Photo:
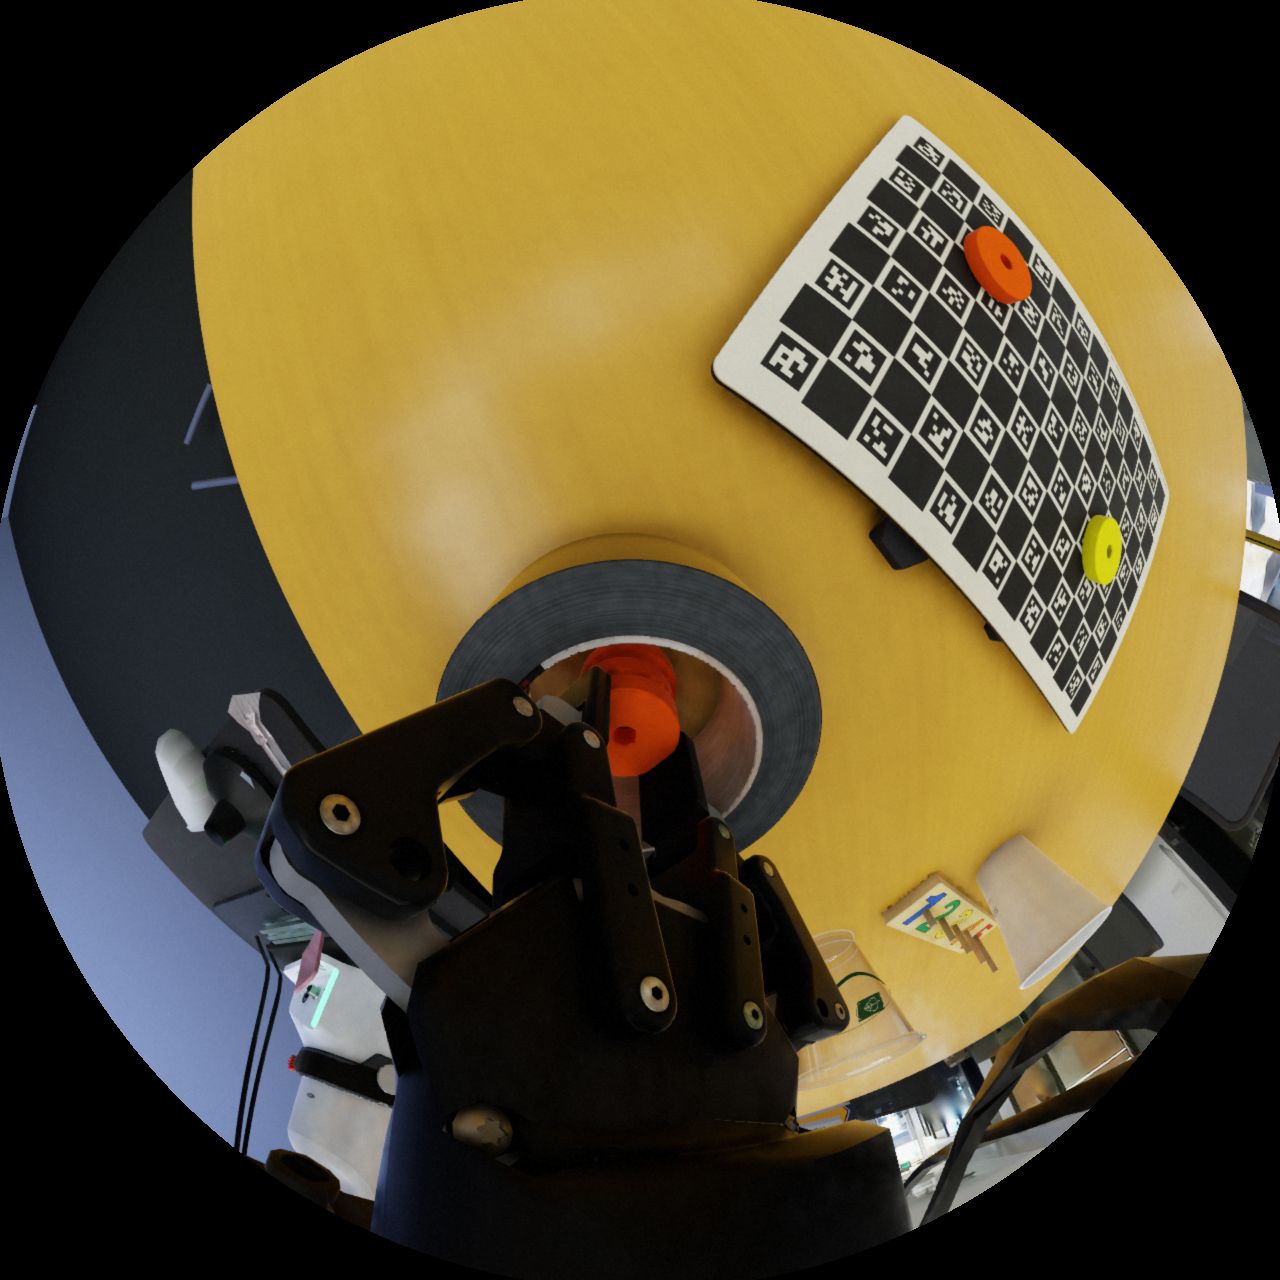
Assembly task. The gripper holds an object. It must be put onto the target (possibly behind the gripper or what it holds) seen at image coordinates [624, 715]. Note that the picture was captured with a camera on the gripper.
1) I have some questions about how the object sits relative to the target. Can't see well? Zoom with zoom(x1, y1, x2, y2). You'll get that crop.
zoom(510, 590, 730, 810)
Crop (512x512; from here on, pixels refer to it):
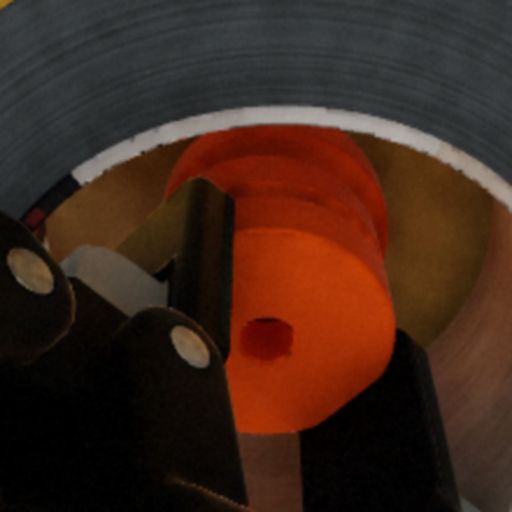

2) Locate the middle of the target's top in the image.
(265, 291)

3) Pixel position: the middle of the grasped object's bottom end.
(266, 300)

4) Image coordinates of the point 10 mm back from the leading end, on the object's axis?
(266, 341)

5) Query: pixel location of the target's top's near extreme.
(260, 181)

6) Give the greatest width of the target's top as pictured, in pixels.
242

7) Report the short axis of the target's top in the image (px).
206

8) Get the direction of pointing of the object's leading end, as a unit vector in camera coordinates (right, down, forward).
[-0.04, -0.42, 0.91]

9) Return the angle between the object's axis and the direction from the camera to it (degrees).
35.0

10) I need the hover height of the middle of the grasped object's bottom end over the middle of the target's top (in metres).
0.003

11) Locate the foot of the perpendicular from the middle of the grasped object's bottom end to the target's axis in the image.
(265, 300)

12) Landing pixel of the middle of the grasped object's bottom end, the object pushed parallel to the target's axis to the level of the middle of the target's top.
(265, 291)

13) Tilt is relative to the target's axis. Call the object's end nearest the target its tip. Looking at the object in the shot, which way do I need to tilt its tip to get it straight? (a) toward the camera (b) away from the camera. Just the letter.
b

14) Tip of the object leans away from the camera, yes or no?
No

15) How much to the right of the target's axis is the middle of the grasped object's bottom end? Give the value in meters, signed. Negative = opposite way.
0.000

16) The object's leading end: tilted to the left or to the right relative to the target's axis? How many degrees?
1.0° right
